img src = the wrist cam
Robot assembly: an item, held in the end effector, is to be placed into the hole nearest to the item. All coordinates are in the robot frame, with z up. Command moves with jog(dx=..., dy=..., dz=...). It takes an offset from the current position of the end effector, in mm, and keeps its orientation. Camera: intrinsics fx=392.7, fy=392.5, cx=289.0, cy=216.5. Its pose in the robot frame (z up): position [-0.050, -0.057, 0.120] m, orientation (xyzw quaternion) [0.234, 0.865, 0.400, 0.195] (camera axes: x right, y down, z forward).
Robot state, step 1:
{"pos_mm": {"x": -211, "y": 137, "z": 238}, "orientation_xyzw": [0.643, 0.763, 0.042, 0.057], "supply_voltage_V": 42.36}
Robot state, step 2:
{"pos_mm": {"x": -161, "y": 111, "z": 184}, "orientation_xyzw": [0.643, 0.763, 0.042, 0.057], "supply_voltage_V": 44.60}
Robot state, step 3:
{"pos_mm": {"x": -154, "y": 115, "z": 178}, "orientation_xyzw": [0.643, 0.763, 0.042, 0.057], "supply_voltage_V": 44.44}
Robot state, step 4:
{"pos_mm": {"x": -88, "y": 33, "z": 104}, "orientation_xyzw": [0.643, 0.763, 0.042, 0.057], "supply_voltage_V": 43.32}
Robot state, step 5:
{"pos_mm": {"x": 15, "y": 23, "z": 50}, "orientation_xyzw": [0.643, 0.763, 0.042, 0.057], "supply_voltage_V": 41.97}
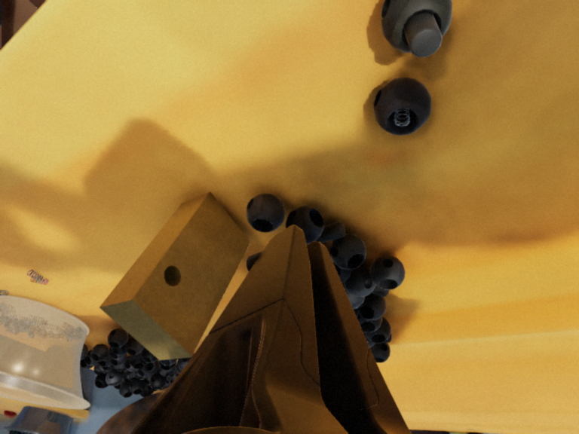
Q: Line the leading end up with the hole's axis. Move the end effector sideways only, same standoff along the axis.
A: jog(dx=0, dy=0, dz=-5)
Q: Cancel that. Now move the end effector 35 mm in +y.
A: jog(dx=0, dy=35, dz=0)
